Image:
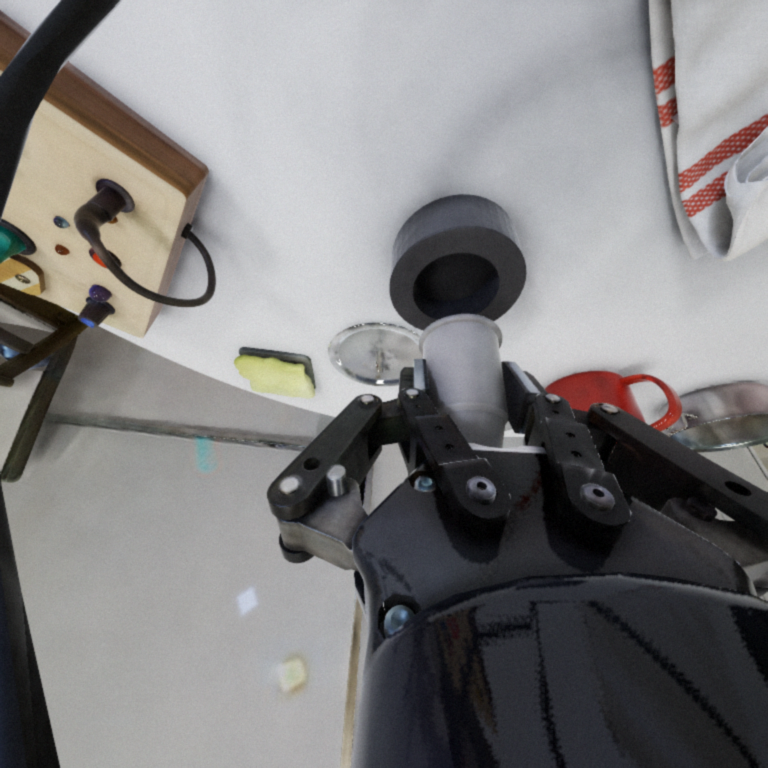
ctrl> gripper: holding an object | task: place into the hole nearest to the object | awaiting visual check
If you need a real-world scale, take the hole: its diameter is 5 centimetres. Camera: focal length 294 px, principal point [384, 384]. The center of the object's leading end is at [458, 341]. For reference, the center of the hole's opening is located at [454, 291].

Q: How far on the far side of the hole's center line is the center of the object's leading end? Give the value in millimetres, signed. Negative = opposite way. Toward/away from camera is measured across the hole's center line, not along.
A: 13.0

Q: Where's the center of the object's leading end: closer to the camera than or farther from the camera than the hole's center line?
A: Farther

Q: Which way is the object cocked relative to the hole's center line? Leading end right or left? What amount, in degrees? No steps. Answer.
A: 0°

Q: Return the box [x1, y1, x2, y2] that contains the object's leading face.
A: [419, 312, 501, 364]

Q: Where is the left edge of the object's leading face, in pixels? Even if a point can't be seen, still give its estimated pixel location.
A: [419, 345]

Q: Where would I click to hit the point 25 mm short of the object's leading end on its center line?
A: [462, 377]

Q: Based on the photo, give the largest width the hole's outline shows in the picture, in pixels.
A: 88

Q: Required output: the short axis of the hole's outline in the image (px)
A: 66

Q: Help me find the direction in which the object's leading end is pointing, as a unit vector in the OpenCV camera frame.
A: [0.07, -0.85, 0.52]

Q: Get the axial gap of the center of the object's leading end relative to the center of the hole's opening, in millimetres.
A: 27.8

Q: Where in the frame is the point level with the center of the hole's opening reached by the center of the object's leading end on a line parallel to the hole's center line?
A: [455, 307]

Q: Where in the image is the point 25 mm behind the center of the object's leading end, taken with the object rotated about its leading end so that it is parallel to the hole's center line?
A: [462, 376]

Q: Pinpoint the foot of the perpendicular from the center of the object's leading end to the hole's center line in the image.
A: [458, 325]
